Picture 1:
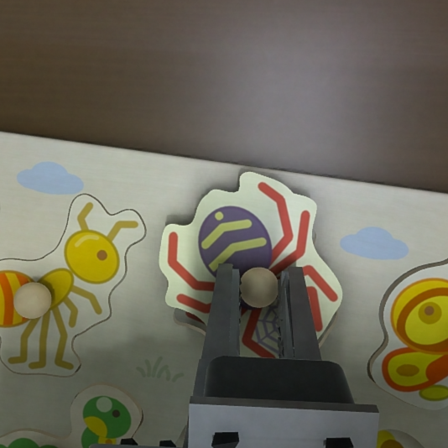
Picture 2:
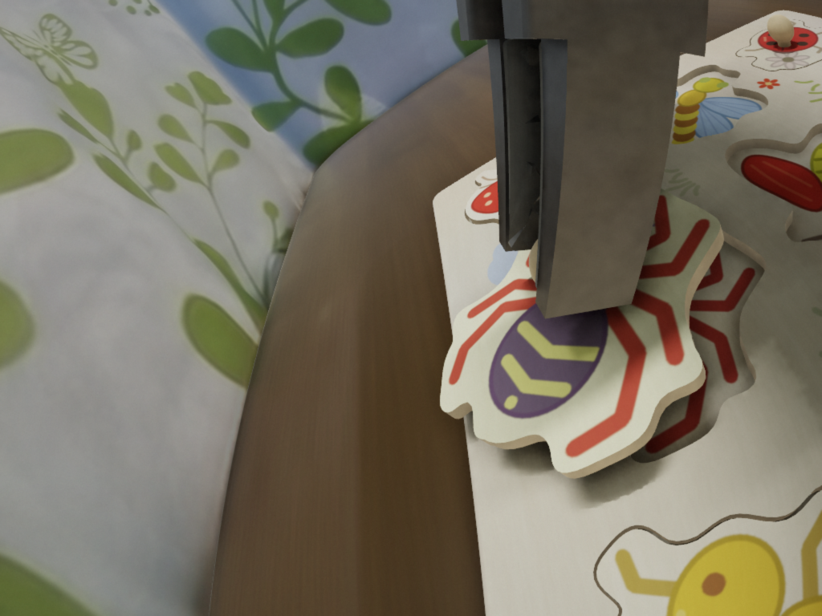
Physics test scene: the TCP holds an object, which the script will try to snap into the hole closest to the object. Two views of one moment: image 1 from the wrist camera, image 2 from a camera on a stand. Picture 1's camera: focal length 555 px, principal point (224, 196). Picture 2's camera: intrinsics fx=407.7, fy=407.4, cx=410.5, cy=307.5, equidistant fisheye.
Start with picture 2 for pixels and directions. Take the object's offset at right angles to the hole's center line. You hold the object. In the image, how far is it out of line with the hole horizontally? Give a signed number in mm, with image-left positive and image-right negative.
+11 mm
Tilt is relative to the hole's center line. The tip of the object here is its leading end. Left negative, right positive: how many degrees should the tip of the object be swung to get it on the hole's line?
-7°
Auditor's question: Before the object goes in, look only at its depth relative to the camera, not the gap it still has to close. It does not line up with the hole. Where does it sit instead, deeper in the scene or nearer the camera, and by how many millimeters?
Nearer the camera, 3 mm
